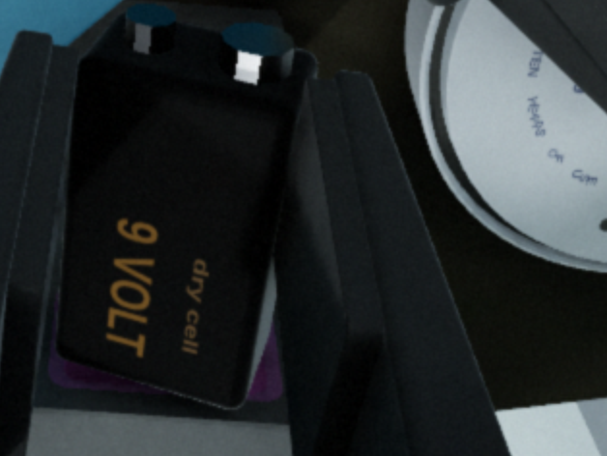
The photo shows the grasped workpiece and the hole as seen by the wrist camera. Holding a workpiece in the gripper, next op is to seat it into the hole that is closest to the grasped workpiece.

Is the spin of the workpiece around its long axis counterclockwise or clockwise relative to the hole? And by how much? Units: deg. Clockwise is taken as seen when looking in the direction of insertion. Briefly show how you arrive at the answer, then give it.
Across its leading end, its midline runs from [73, 323] to [255, 376]
Matched to the hole, that would run from [66, 342] to [257, 356]
So it's rolled about 18° clockwise
Final answer: Clockwise, 18°
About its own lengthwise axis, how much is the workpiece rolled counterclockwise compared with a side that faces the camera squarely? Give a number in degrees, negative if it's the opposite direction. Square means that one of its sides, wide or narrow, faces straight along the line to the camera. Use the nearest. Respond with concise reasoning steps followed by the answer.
Across its leading end, its midline runs from [73, 323] to [255, 376]
Square to the camera, that would run from [67, 336] to [258, 363]
So it's rolled about 12° clockwise
Final answer: -12
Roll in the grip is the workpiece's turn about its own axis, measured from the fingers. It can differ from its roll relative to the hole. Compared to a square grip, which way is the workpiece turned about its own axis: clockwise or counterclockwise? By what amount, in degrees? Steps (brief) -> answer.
Across its leading end, its midline runs from [73, 323] to [255, 376]
Square in the fingers, that would run from [67, 340] to [257, 358]
So it's rolled about 17° clockwise
Final answer: Clockwise, 17°
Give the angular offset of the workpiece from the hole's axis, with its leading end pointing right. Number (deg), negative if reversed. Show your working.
Leading end at [162, 349]
30 mm back along its center line: [187, 159]
If it were straight, that would be at [186, 160]
The difference has a component of 0.4 px right
At about 8.31 px/mm, that's 0.4 / 8.31 = 0.0 mm
Its tail end leans asin(0.0 / 30) = 0° that way
Final answer: 0
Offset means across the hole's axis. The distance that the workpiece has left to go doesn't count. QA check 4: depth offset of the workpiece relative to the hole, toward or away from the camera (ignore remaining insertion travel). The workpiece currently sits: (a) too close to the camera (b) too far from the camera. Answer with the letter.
a
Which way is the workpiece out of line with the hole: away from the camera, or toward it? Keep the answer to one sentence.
It is out of line toward the camera.
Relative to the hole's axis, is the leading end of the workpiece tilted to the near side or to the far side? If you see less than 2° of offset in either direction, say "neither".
neither
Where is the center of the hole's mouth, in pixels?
[164, 340]
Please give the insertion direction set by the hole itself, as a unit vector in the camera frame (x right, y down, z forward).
[-0.08, 0.87, 0.48]
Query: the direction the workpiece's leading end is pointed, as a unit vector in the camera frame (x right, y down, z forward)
[-0.09, 0.87, 0.48]
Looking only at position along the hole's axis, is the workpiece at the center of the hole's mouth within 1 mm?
Yes
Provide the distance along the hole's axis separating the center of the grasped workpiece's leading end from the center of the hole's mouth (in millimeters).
0.6 mm
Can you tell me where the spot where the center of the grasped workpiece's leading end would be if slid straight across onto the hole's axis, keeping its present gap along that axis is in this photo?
[165, 337]
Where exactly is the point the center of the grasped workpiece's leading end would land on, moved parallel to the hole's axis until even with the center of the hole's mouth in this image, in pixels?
[162, 352]
